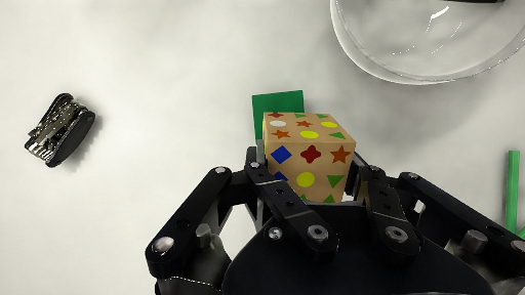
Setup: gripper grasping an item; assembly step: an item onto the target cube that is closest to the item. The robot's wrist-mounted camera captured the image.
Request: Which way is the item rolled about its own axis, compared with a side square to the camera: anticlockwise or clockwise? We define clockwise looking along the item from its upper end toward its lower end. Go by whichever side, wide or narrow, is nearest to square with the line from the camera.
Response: clockwise

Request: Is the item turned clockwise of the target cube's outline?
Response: Yes.

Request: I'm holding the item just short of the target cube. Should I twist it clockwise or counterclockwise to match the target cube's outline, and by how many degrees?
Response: Counterclockwise, 9 degrees.

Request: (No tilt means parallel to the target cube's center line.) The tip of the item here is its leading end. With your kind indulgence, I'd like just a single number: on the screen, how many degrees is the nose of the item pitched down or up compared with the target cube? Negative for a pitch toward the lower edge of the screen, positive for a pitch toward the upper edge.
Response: +23°

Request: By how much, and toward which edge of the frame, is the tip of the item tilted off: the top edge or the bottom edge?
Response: 23° toward the top edge

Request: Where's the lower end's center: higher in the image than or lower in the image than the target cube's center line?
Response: lower
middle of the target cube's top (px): (278, 118)
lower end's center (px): (293, 141)
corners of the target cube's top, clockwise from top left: (251, 95), (303, 89), (307, 141), (255, 145)
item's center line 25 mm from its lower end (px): (298, 156)
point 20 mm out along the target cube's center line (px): (277, 117)
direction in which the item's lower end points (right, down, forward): [-0.02, -0.46, 0.89]

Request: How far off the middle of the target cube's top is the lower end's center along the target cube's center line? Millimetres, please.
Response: Can't tell exactly from nearly end-on: about 1 to 23 mm. A look from the side would settle it.
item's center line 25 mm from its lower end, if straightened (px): (294, 143)
